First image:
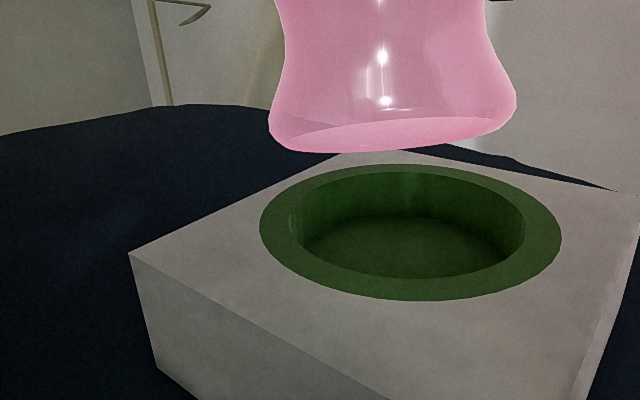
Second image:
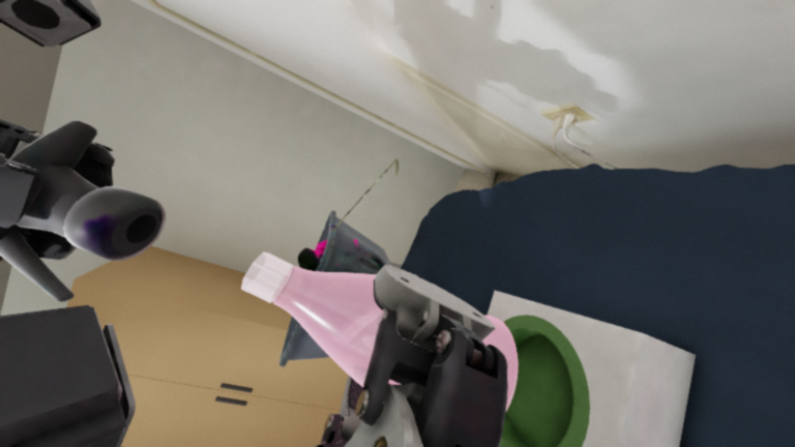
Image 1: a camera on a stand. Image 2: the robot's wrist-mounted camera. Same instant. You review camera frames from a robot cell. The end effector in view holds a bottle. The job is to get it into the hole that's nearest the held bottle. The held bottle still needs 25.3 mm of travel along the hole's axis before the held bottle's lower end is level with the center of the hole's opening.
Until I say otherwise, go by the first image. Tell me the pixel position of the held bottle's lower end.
(388, 131)
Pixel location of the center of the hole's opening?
(402, 213)
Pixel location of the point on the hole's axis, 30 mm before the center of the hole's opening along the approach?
(405, 117)
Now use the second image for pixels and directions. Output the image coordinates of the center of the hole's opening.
(521, 384)
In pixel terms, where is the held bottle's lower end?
(484, 373)
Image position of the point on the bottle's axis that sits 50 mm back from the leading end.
(414, 341)
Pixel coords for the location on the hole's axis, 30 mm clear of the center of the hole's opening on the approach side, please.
(483, 374)
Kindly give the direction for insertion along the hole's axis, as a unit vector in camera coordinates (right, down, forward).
[0.89, 0.37, 0.27]
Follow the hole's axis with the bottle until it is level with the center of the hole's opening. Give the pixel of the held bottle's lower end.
(515, 381)
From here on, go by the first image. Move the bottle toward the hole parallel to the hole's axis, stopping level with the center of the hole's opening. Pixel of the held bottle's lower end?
(387, 210)
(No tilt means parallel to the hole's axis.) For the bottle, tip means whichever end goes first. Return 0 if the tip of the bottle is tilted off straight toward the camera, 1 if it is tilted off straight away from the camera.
0
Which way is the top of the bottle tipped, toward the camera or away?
away
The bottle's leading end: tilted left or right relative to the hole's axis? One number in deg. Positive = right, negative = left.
5
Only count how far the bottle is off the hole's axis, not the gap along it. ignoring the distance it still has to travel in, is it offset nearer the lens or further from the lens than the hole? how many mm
further from the lens, 2 mm
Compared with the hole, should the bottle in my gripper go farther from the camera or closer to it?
It should go closer to the camera.
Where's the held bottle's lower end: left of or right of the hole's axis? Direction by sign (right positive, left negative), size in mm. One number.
-5
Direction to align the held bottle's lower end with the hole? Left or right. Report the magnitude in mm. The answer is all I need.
right, 5 mm
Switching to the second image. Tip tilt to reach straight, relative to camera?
7° away from the camera.
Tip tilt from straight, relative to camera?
7° toward the camera.
